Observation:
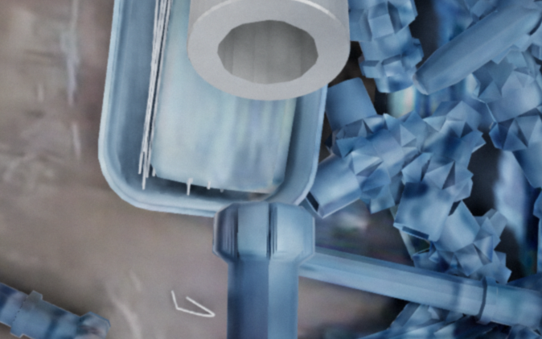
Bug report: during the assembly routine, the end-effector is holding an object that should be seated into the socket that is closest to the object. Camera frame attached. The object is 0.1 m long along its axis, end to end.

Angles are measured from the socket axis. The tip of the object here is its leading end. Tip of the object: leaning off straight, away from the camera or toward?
Toward
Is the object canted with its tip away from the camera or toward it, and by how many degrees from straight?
Tip toward the camera, 15°
